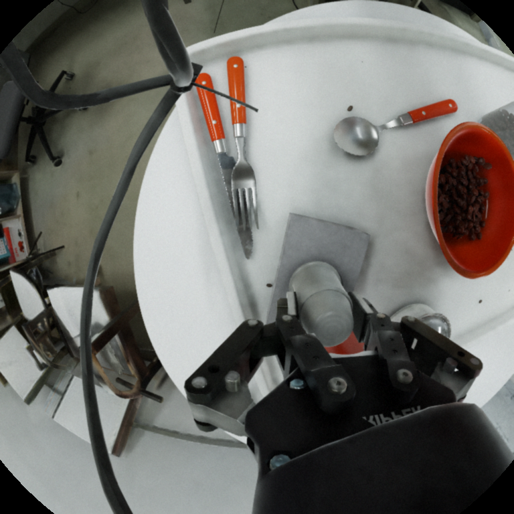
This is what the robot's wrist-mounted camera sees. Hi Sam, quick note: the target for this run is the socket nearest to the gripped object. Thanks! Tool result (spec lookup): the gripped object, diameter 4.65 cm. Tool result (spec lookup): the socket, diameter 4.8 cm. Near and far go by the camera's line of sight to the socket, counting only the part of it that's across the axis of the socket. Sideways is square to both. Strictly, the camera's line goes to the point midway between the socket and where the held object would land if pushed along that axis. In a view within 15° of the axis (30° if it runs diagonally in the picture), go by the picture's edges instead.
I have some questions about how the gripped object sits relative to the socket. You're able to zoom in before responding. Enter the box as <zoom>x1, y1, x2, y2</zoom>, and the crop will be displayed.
<zoom>270, 220, 420, 370</zoom>
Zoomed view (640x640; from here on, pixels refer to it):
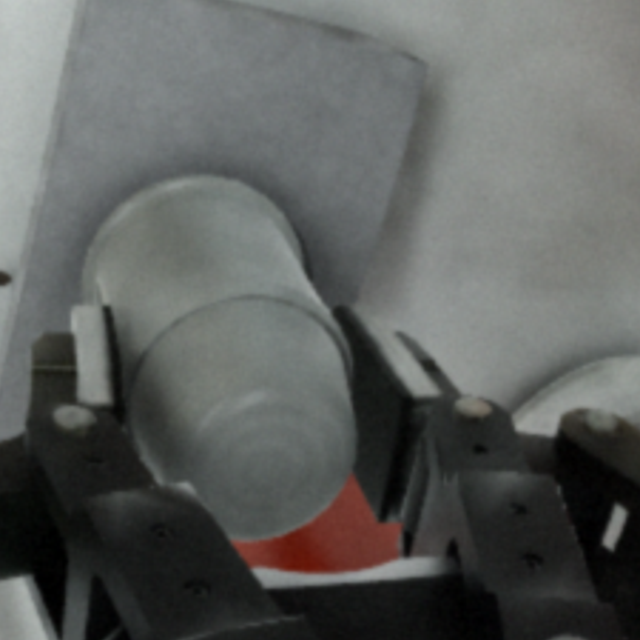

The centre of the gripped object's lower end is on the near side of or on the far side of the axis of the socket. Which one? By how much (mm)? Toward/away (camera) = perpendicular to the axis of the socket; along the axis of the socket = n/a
Near side, 4.4 mm

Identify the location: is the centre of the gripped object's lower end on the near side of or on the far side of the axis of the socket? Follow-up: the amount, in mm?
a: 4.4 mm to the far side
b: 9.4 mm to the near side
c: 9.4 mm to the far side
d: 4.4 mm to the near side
d

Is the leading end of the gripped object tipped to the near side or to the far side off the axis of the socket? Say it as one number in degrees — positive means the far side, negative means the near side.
0

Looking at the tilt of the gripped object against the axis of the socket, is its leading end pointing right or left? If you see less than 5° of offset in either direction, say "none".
none

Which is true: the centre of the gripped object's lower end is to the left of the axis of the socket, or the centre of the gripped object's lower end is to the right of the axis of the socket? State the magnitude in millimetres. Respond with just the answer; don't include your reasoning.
Left, 1.2 mm

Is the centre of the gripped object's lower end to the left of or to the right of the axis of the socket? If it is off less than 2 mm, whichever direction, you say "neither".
neither
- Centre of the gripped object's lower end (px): x=193, y=281
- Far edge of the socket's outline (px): x=232, y=385
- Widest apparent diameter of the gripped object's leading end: 223 px
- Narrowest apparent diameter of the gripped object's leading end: 203 px
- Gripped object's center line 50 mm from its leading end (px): x=238, y=399
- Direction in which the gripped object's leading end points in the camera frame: [0.09, -0.25, 0.96]
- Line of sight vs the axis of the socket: 25°
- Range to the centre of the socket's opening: 20.5 cm
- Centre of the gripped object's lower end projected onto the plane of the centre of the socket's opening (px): x=191, y=275
